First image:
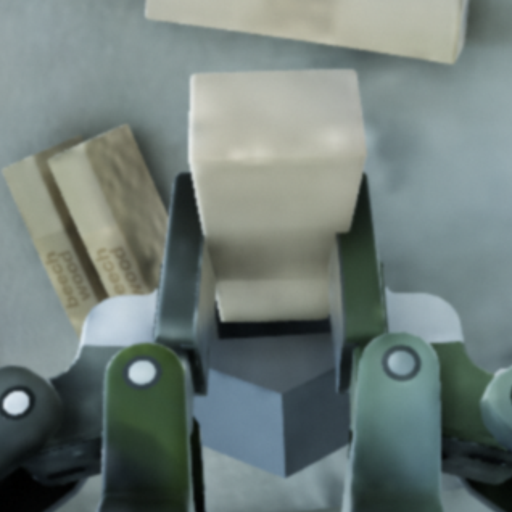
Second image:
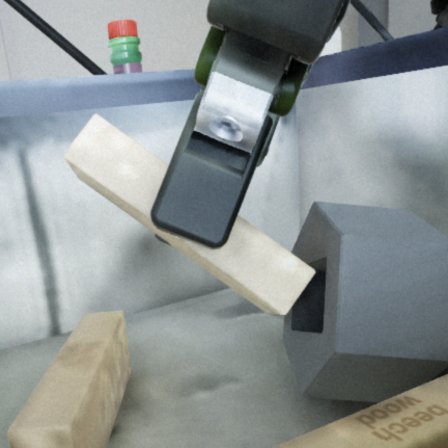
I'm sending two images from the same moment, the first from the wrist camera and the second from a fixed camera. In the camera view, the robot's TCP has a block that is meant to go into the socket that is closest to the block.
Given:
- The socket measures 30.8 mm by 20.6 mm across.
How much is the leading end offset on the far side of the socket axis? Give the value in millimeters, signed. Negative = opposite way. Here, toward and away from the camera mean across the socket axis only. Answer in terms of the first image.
-0.4

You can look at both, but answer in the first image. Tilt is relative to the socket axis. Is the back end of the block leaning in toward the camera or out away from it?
toward

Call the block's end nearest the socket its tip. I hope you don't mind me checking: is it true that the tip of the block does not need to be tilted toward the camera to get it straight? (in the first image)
No

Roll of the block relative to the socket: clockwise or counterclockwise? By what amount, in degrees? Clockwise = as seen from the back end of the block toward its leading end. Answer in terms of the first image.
2.1° clockwise

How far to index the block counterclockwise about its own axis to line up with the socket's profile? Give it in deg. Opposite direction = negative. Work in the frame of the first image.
2.1

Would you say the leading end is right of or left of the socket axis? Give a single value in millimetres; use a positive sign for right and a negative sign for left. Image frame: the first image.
-0.3
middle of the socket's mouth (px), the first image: [275, 307]
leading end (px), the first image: [273, 291]
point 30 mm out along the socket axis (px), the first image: [270, 201]
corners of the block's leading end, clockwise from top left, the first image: [220, 263], [325, 259], [328, 320], [220, 323]
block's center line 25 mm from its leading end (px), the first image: [271, 250]
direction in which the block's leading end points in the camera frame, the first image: [0.06, 0.53, 0.85]
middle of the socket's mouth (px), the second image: [307, 297]
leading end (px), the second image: [289, 294]
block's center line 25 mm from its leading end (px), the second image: [221, 244]
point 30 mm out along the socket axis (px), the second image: [206, 289]
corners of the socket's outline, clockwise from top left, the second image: [294, 268], [327, 256], [322, 333], [290, 331]
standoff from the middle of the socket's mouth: 5.3 mm
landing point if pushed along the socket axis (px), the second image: [307, 295]
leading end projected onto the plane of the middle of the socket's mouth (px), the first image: [274, 308]

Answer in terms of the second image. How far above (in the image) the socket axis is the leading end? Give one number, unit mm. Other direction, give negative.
0.4
